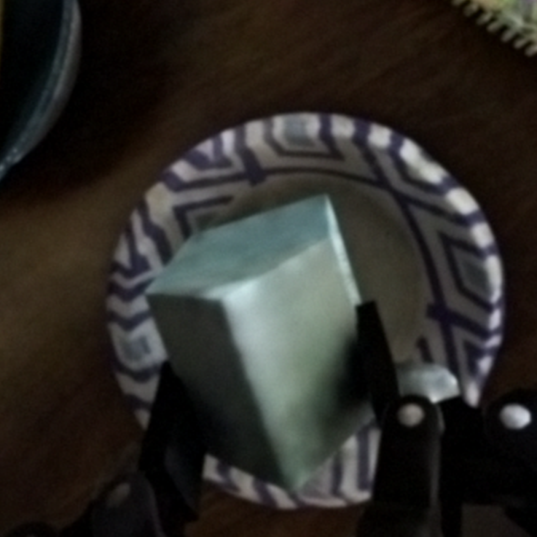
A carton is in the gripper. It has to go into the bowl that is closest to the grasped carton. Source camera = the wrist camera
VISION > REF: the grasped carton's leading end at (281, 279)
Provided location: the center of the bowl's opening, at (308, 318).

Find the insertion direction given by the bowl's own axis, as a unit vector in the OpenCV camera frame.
[-0.03, -0.06, 1.00]
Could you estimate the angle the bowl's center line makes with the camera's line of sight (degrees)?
14.7
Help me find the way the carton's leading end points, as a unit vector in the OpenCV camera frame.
[0.00, -0.23, 0.97]
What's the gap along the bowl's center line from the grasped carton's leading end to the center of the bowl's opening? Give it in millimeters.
Can't tell exactly when looking along the axis: probably 0 to 12 mm. A side view would help.
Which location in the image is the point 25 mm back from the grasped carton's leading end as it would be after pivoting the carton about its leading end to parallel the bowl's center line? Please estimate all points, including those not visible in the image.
(278, 294)
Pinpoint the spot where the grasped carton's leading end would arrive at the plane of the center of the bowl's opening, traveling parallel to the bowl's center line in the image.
(281, 276)
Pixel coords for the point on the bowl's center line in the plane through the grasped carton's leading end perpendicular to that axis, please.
(308, 322)
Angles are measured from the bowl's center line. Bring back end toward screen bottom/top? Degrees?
Toward screen top, 10.1°
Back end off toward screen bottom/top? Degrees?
Toward screen bottom, 10.1°
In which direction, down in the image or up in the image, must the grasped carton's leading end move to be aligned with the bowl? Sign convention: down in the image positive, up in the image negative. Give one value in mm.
15.8
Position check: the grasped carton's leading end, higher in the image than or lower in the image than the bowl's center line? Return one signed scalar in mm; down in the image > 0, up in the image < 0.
-15.8
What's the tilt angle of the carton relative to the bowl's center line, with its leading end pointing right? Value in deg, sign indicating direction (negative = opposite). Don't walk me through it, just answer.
1.9
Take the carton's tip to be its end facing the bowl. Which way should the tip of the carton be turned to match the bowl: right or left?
Left
